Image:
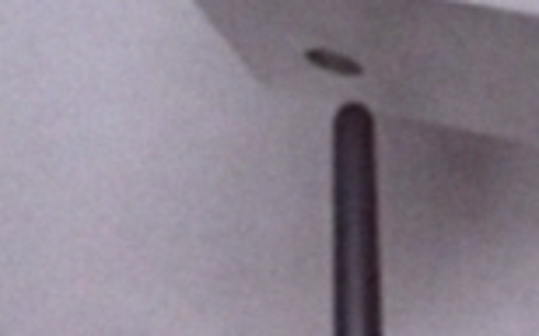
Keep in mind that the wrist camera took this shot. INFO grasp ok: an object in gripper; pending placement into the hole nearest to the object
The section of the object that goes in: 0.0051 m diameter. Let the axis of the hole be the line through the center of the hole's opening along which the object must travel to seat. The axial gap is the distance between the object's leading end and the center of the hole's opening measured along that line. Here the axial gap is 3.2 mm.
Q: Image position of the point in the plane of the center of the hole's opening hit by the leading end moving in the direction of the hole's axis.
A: (360, 70)
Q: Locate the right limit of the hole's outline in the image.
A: (363, 72)
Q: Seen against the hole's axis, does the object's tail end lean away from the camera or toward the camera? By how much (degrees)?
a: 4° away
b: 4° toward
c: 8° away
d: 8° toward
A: d
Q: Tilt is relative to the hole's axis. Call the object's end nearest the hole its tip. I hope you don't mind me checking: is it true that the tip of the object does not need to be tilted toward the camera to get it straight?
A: No
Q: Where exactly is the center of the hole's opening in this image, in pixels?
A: (334, 63)
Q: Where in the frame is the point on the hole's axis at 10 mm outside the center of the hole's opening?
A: (311, 165)
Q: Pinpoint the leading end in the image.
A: (352, 104)
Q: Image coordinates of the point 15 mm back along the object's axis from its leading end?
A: (356, 254)
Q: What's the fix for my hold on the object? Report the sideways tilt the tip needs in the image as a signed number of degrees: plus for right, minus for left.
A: 15°
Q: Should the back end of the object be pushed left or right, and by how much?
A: Left, 15°
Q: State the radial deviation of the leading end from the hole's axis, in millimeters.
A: 3 mm
